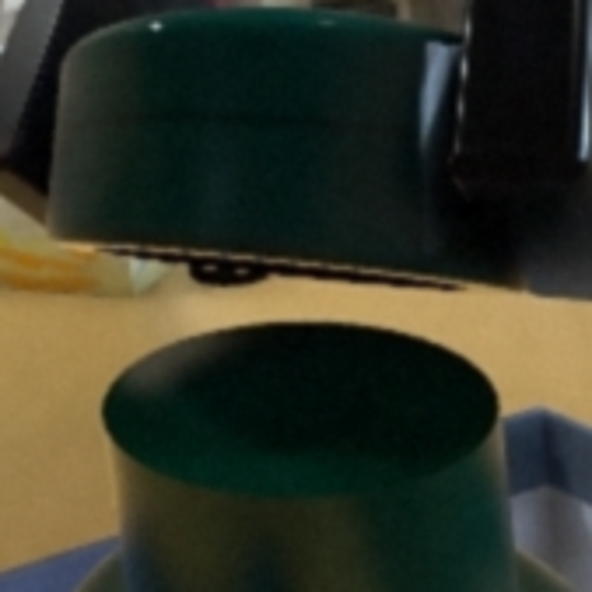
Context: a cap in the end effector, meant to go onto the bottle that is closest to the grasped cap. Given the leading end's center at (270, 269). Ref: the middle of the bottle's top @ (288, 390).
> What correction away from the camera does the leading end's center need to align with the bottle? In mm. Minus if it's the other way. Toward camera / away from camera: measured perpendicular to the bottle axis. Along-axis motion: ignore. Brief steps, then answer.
Leading end at (270, 269), bottle at (288, 390)
Gap along the axis ≈ 8.8 mm
Pushed straight on, it lands at (283, 367)
Its miss has a component of 23.5 px away from the camera
Scale that way ≈ 5.13 px/mm
Offset = 23.5 / 5.13 = 4.6 mm
=> -4.6

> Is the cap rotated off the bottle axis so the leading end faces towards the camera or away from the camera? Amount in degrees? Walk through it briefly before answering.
If it were straight, the cap would be seen about 73° from end-on
It's seen about 92° from end-on
Its top leans 92 - 73 = 19° away from the camera, so its leading end points towards the camera
=> Towards, 19°

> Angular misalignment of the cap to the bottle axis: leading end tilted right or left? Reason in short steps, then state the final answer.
Leading end at (270, 269)
10 mm back along its center line: (277, 155)
If it were straight, that would be at (256, 155)
The difference has a component of 20.7 px right
At about 11.72 px/mm, that's 20.7 / 11.72 = 1.8 mm
Its top leans asin(1.8 / 10) = 10° that way, so its leading end points left
=> Left

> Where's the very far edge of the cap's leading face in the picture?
(260, 274)

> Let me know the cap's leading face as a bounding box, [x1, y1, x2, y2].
[44, 242, 530, 295]

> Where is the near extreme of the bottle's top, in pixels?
(302, 498)

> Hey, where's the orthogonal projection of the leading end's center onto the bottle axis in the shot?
(275, 286)

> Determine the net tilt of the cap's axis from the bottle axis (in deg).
22°
